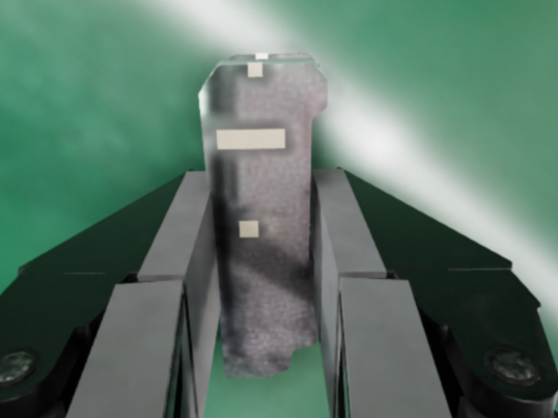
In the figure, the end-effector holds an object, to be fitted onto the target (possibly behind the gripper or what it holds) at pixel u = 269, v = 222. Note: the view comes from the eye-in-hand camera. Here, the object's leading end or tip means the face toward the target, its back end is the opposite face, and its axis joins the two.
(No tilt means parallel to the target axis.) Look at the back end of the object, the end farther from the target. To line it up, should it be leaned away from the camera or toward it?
Toward it

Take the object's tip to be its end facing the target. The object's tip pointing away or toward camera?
toward

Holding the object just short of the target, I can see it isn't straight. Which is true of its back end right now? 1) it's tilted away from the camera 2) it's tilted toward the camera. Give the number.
1
